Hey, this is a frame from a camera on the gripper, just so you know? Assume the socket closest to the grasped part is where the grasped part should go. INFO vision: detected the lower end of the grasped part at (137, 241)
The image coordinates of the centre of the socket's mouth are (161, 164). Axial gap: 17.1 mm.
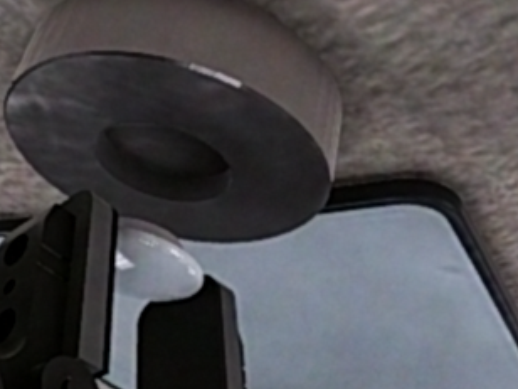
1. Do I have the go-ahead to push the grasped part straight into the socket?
No. Move the grasped part 3 mm towards the camera. Then guide it straight in.
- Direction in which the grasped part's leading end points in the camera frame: [0.25, -0.75, 0.61]
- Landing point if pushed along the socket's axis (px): (159, 171)
